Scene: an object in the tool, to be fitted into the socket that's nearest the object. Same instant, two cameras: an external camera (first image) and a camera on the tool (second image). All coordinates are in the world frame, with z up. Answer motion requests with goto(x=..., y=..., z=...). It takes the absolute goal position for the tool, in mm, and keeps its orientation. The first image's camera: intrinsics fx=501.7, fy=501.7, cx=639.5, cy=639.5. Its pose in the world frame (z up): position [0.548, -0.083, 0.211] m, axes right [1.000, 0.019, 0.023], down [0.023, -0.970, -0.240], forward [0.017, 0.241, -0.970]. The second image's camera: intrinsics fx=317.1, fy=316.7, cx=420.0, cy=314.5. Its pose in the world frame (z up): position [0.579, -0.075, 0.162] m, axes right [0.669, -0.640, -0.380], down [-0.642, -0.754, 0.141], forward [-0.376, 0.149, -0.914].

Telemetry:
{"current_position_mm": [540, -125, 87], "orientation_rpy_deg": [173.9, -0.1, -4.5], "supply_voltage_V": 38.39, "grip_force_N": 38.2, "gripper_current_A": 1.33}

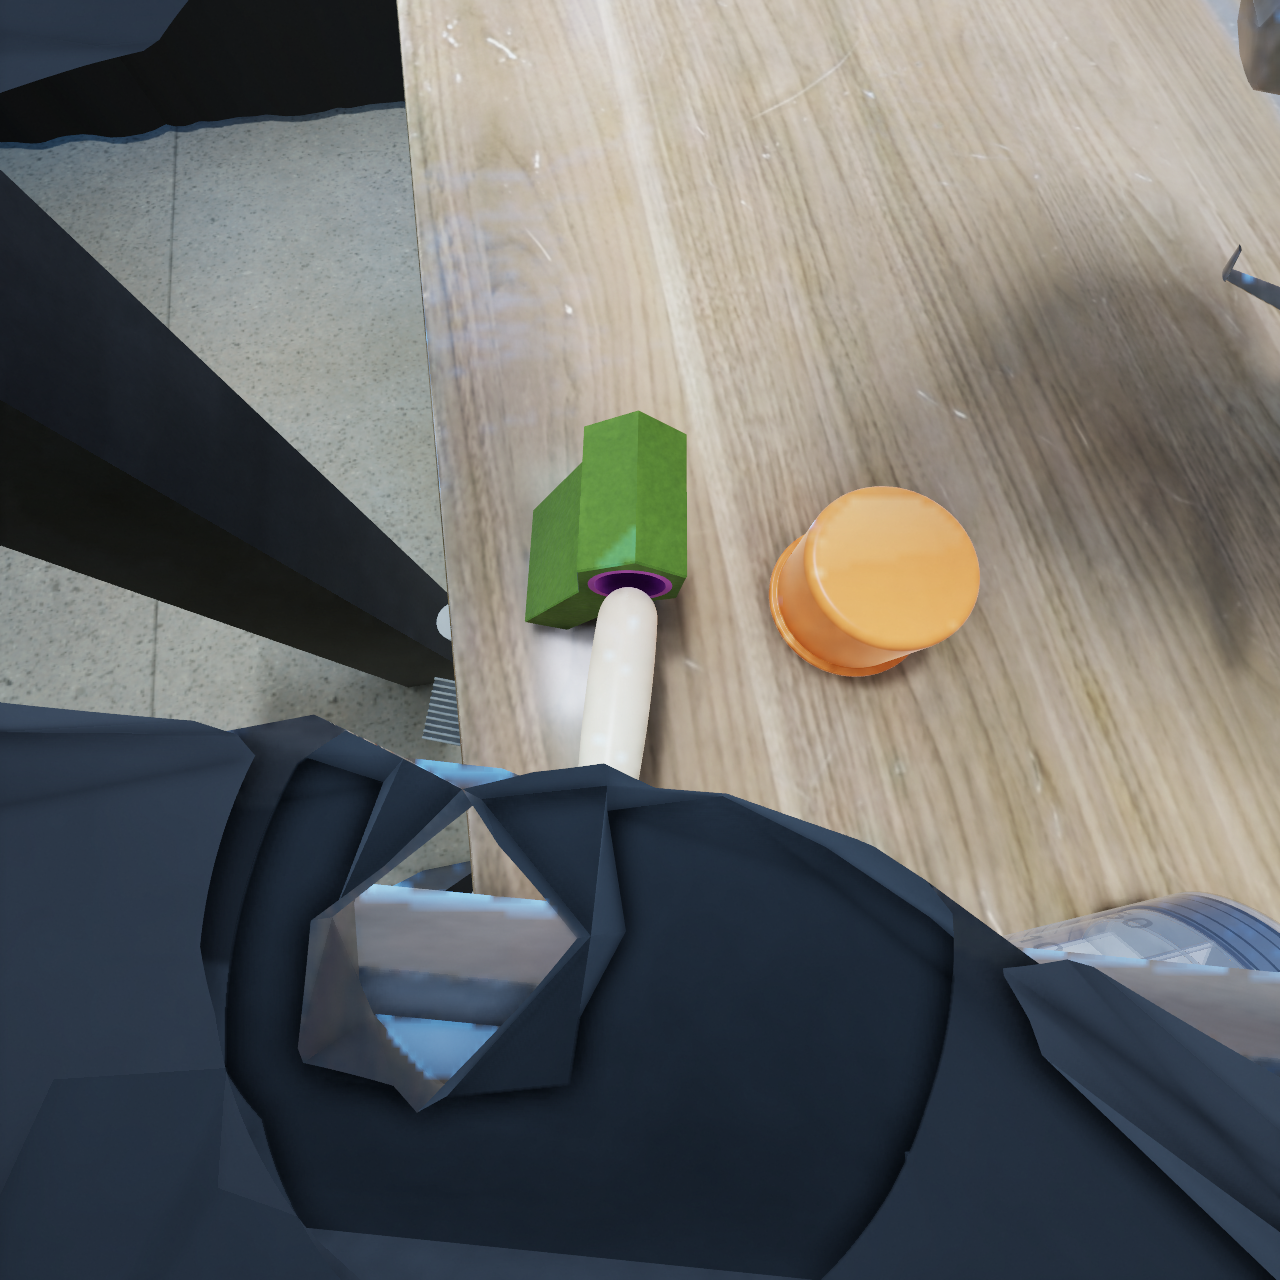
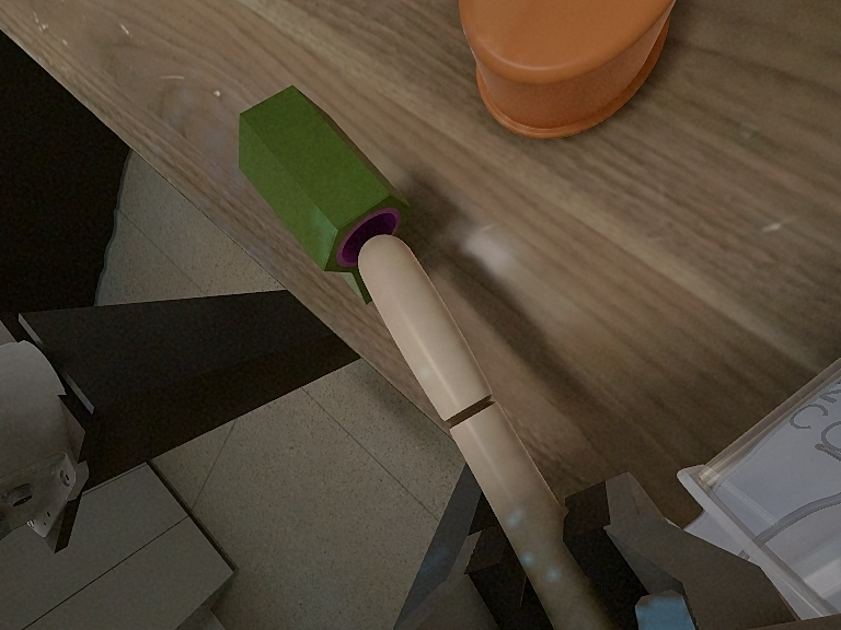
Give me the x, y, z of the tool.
[540, -125, 87]

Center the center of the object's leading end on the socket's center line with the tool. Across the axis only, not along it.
goto(x=540, y=-125, z=87)
